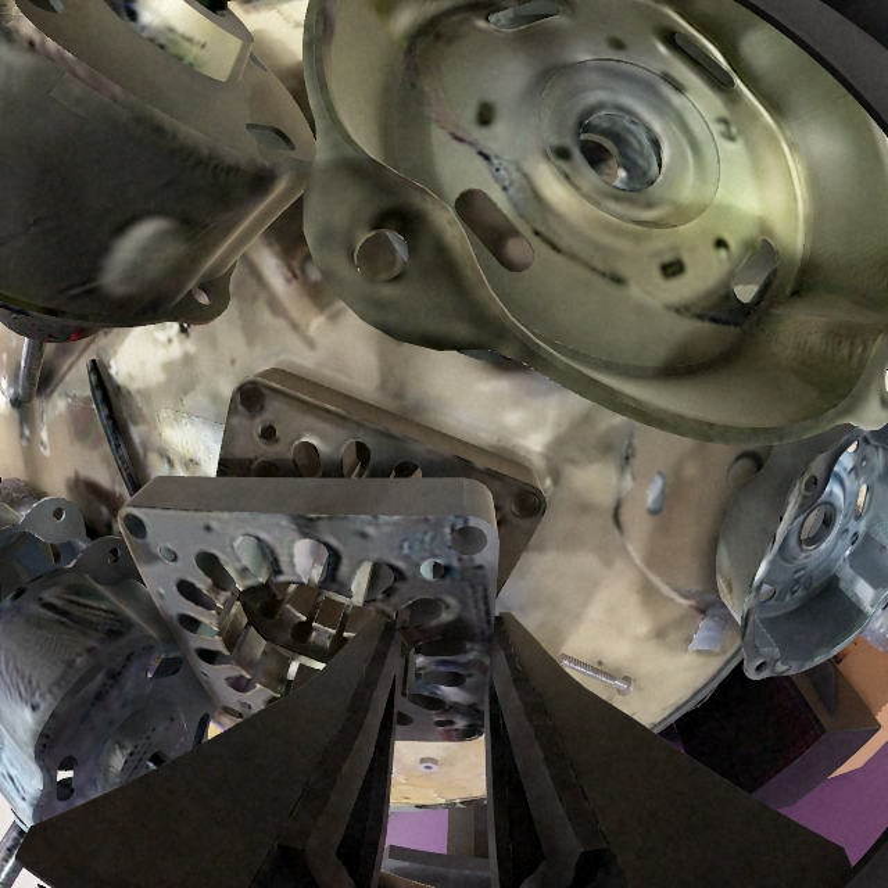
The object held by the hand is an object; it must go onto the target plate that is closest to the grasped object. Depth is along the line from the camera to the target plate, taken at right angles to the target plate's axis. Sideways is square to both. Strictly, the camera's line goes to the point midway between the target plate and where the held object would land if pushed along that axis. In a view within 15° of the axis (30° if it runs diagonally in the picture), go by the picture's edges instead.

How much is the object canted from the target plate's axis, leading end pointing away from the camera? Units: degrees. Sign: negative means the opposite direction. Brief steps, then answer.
Leading end at (326, 618)
10 mm back along its center line: (317, 651)
If it were straight, that would be at (315, 647)
The difference has a component of 2.5 px further from the camera
At about 2.89 px/mm, that's 2.5 / 2.89 = 0.9 mm
Its rear end leans asin(0.9 / 10) = 5° that way, so its leading end points nearer to the camera
Answer: -5
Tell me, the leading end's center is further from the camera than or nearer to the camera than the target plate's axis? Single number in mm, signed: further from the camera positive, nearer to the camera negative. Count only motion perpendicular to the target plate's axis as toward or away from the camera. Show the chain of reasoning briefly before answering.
Leading end at (326, 618), target plate at (344, 568)
Gap along the axis ≈ 10.4 mm
Pushed straight on, it lands at (337, 592)
Its miss has a component of 24.8 px further from the camera
Scale that way ≈ 3.06 px/mm
Offset = 24.8 / 3.06 = 8.1 mm
Answer: +8.1
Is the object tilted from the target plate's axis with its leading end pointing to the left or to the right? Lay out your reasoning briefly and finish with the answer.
Leading end at (326, 618)
10 mm back along its center line: (317, 651)
If it were straight, that would be at (315, 647)
The difference has a component of 2.9 px to the right
At about 4.65 px/mm, that's 2.9 / 4.65 = 0.6 mm
Its rear end leans asin(0.6 / 10) = 3° that way, so its leading end points to the left
Answer: Left
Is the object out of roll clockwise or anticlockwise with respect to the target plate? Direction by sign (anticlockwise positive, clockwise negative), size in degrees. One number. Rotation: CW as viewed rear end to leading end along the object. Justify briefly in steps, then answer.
Across its leading end, its midline runs from (192, 603) to (488, 621)
Matched to the target plate, that would run from (182, 561) to (473, 659)
So it's rolled about 23° anticlockwise
Answer: +23
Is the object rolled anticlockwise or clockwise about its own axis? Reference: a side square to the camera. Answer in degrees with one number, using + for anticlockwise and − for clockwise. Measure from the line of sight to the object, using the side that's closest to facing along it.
+22
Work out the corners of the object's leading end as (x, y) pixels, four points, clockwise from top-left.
(142, 474), (496, 476), (481, 706), (237, 687)
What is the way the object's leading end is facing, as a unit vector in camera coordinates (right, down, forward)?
[0.01, -0.41, 0.91]
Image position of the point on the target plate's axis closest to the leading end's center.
(334, 594)
